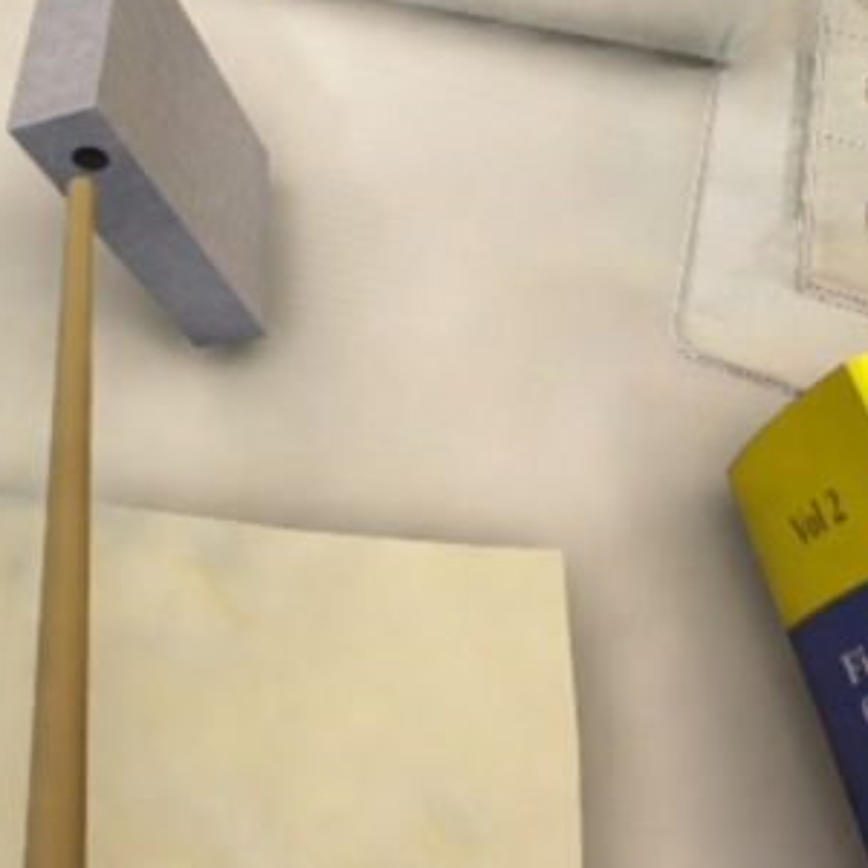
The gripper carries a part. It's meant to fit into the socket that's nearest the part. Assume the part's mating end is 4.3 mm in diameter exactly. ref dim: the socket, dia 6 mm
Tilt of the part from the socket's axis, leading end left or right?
left
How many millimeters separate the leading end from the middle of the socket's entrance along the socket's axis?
8 mm
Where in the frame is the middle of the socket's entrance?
[90, 159]
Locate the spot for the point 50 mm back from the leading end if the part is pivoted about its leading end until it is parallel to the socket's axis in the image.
[22, 536]
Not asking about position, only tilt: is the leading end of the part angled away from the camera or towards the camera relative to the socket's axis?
away
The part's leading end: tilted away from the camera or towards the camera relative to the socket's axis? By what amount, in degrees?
away, 10°
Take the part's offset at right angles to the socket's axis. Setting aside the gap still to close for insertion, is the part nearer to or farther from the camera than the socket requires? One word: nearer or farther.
nearer
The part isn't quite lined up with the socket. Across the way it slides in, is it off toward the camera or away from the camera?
toward
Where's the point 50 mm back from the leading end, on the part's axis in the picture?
[68, 509]
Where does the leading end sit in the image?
[80, 185]
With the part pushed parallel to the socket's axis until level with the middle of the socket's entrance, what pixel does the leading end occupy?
[87, 145]
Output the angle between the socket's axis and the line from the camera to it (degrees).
51°
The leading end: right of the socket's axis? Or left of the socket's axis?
left
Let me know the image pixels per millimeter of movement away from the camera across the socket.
4.0
